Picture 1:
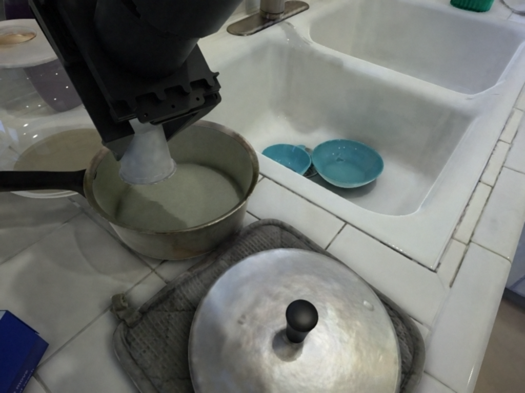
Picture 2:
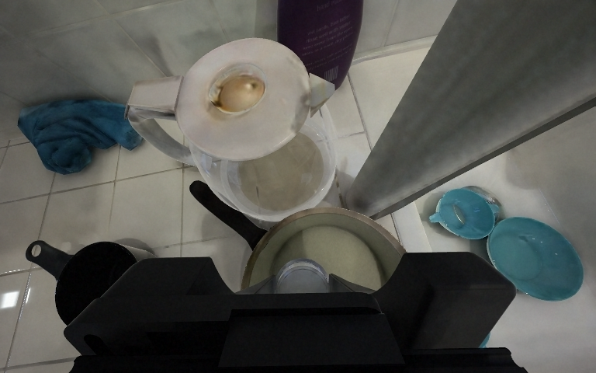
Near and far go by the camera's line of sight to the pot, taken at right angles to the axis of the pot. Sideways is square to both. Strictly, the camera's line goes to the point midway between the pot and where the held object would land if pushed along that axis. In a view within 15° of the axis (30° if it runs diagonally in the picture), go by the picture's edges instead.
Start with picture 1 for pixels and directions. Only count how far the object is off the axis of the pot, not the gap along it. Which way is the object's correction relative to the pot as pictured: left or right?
Right
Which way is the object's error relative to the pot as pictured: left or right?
Left
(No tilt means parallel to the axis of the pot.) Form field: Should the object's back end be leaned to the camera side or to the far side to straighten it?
The back end should be leaned 8° to the camera side.
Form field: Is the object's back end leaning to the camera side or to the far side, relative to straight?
The back end leans 8° to the far side.
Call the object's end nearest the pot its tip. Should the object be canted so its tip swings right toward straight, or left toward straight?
Right
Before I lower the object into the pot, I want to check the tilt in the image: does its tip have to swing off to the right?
Yes
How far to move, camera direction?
2 mm away from the camera.
